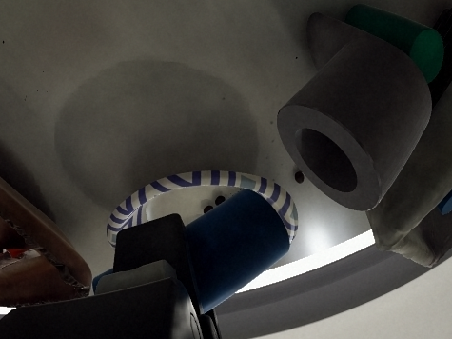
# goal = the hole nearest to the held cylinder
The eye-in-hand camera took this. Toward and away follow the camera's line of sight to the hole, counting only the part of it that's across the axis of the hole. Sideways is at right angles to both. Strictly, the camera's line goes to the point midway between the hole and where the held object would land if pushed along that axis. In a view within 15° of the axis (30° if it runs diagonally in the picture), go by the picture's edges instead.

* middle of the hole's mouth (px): (324, 161)
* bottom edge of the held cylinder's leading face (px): (286, 253)
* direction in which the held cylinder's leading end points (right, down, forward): [0.86, -0.47, 0.20]
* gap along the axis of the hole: 34 mm
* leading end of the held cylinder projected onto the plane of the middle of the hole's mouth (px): (324, 160)
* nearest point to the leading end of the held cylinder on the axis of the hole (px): (263, 223)
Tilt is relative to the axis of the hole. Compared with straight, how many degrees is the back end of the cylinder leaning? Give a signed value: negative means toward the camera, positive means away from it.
-15°
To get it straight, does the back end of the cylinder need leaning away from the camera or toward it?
Away from the camera
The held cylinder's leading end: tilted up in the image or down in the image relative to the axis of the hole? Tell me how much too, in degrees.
5° down
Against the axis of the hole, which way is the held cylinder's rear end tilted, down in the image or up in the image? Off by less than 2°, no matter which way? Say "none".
up
